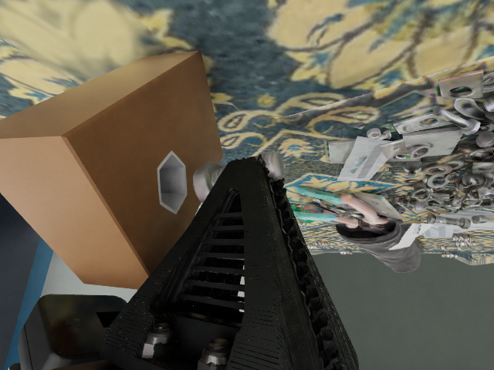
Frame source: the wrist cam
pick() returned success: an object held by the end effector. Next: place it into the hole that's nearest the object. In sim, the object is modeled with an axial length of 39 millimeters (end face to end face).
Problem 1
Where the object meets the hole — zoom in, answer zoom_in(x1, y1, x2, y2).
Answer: zoom_in(110, 110, 310, 310)
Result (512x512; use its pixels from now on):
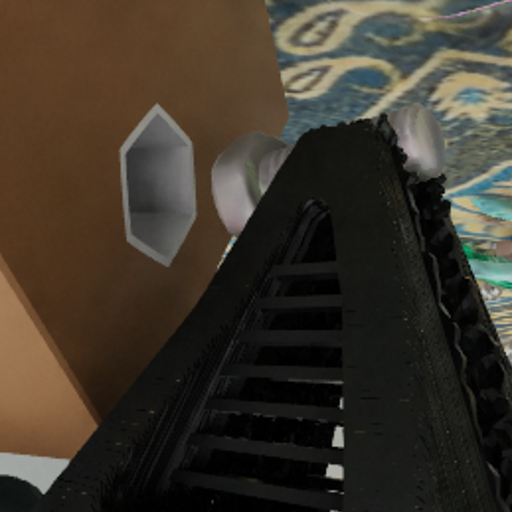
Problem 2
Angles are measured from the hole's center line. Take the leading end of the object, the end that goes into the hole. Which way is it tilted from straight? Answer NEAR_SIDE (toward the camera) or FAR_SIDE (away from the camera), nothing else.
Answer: FAR_SIDE
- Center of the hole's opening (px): (162, 186)
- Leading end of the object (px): (246, 195)
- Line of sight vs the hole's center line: 61 deg
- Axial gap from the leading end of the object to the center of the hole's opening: 16.8 mm
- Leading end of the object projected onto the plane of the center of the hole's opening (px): (164, 195)
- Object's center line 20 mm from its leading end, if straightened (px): (351, 196)
